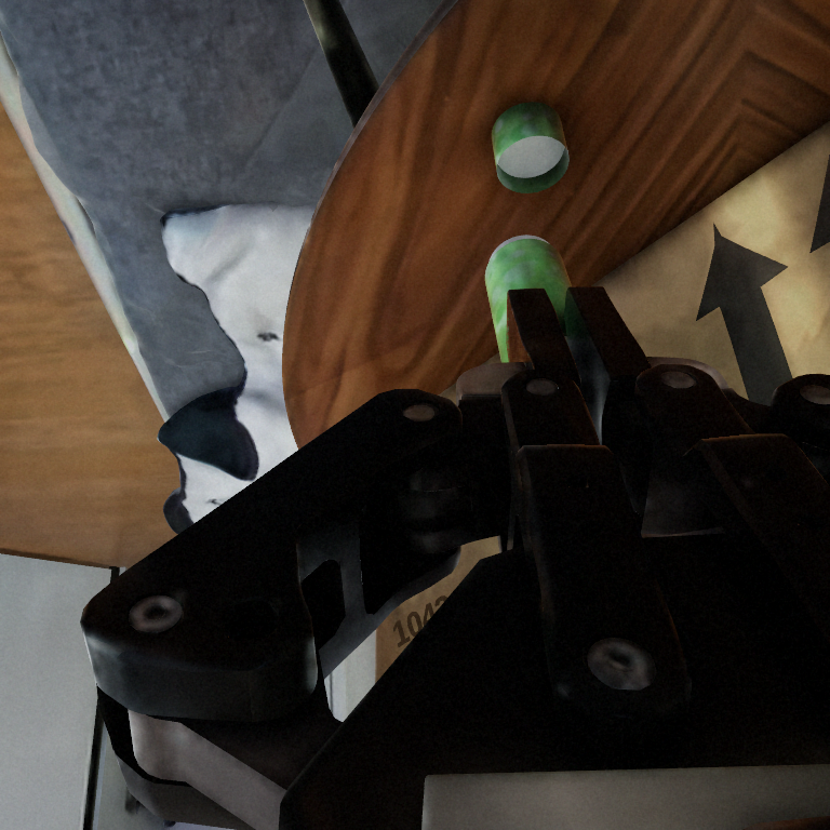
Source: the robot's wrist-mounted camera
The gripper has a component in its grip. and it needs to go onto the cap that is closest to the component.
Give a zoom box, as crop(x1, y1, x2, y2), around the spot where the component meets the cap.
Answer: crop(350, 100, 650, 400)
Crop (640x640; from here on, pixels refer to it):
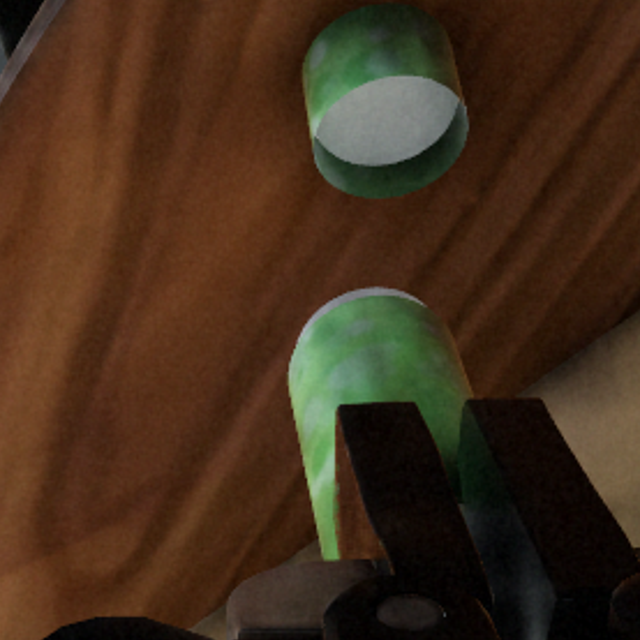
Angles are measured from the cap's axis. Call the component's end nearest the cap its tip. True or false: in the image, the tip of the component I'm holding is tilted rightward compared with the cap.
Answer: False
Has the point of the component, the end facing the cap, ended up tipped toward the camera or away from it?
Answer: Away from it
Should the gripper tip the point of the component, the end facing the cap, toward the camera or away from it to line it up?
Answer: Toward the camera
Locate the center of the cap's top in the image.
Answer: [385, 112]
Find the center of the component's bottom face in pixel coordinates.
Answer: [366, 350]
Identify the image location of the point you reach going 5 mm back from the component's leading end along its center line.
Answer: [373, 374]
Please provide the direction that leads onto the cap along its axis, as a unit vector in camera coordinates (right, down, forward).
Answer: [-0.06, -0.84, 0.54]
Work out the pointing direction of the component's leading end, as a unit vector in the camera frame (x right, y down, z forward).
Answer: [-0.05, -0.63, 0.78]
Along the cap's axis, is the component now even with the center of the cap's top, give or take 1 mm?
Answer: no
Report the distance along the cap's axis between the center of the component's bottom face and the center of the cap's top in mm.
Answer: 36 mm
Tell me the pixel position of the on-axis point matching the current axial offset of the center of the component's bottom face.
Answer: [429, 339]
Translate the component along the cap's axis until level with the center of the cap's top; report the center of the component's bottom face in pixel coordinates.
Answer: [329, 123]
